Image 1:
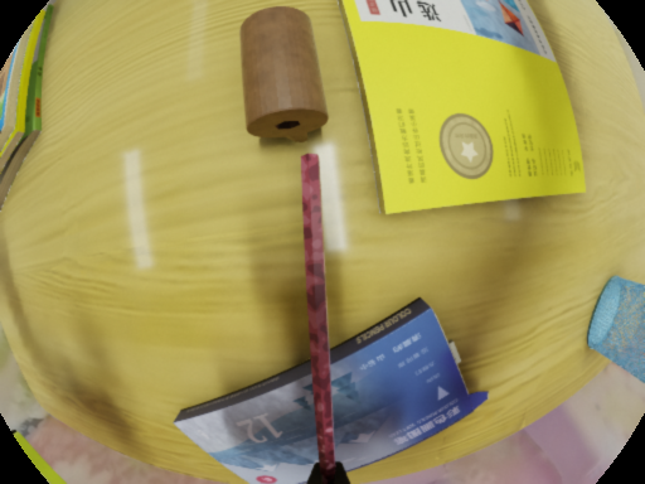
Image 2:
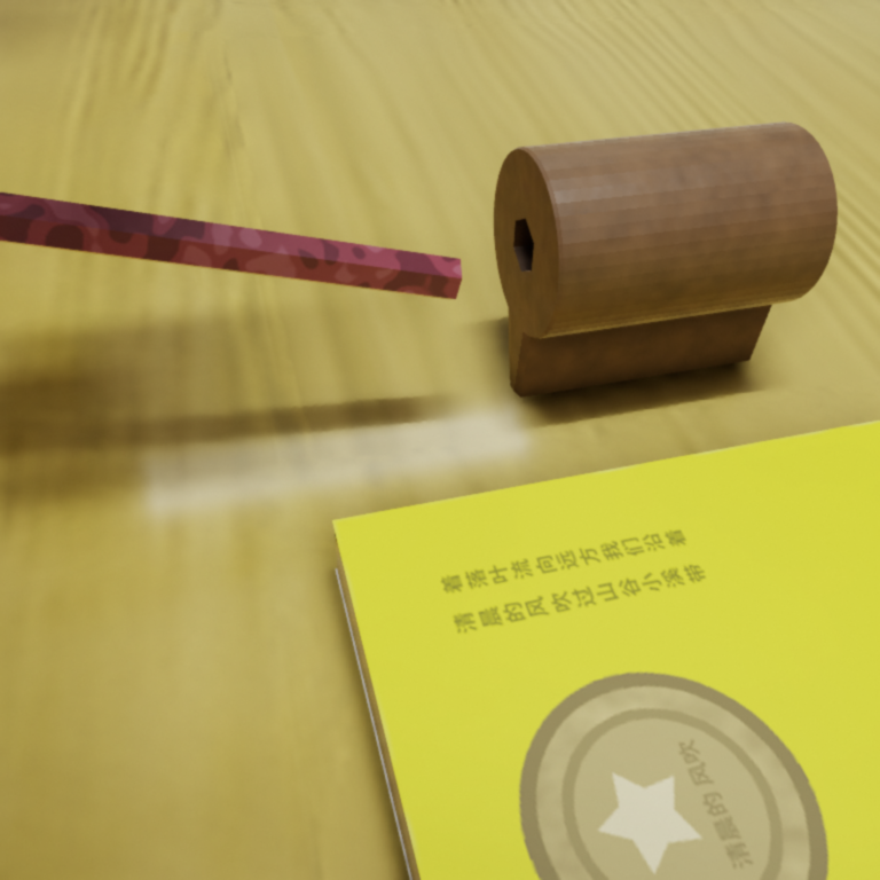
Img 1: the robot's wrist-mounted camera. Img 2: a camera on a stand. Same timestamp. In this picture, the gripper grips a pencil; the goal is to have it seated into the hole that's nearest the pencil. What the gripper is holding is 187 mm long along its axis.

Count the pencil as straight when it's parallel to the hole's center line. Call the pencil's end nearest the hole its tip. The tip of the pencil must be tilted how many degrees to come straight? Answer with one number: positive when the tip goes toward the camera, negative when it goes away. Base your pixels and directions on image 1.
+13.4°
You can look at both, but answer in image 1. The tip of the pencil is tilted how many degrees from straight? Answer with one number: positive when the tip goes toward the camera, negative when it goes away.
-13.4°
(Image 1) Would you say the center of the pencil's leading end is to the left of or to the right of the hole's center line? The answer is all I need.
Right
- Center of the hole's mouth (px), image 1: (287, 125)
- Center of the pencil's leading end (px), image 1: (310, 157)
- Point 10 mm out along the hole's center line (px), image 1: (291, 150)
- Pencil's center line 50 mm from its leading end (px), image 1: (317, 297)
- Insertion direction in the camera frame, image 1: [-0.14, -0.98, -0.14]
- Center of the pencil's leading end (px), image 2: (454, 279)
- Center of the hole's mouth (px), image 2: (523, 245)
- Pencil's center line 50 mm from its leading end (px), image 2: (116, 233)
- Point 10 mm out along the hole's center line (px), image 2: (465, 252)
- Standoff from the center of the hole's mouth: 13.8 mm
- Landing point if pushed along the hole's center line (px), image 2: (536, 268)
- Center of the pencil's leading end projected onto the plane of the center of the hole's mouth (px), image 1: (305, 122)
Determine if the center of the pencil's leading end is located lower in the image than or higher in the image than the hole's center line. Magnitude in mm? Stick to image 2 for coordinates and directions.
Lower, 4.0 mm
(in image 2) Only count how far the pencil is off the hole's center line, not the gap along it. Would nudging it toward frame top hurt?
No
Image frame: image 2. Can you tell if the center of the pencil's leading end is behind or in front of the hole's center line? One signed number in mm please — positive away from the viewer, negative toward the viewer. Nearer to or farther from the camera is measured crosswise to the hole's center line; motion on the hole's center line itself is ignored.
-5.1
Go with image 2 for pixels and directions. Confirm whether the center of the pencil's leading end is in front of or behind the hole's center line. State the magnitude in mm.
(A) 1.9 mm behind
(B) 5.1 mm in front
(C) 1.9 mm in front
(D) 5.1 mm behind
B
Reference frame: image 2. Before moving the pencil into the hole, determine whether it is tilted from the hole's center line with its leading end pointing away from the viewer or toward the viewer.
Away
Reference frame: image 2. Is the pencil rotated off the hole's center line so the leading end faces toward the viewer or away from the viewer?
Away
